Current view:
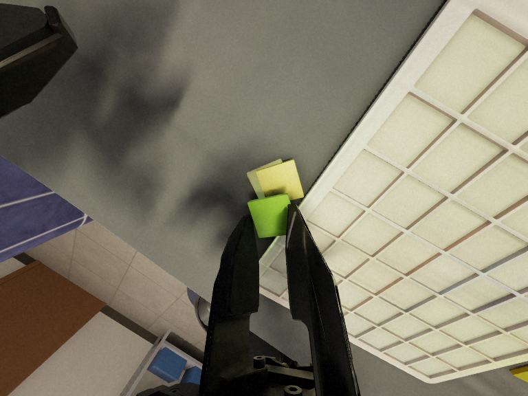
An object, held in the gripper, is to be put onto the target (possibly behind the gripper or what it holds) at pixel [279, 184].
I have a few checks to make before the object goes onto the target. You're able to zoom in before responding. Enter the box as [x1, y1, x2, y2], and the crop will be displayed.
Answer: [180, 110, 330, 260]
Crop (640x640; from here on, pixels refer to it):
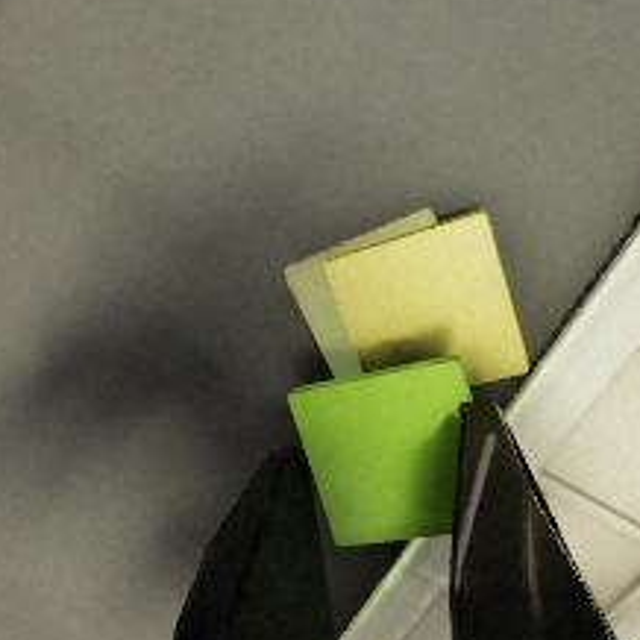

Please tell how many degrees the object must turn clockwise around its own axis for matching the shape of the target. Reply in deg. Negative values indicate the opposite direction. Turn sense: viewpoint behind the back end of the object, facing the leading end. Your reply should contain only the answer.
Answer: -2

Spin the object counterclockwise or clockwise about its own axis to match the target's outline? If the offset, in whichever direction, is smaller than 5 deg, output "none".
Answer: none

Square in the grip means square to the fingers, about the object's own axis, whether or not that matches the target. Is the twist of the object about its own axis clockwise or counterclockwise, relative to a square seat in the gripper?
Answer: Clockwise

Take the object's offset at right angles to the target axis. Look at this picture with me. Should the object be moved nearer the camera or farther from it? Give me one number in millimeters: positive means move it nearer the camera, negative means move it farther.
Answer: +17 mm

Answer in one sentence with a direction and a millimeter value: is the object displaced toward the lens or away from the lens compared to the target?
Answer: It is displaced 17 mm away from the lens.

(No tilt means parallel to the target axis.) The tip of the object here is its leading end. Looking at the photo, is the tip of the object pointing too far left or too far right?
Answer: It's pointing too far right.

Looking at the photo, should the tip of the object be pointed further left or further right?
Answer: It should be pointed further left.
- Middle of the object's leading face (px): (396, 452)
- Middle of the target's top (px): (426, 318)
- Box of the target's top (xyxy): [320, 210, 531, 409]
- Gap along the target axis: 13 mm
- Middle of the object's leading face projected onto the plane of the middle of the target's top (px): (408, 413)
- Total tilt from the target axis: 7 deg
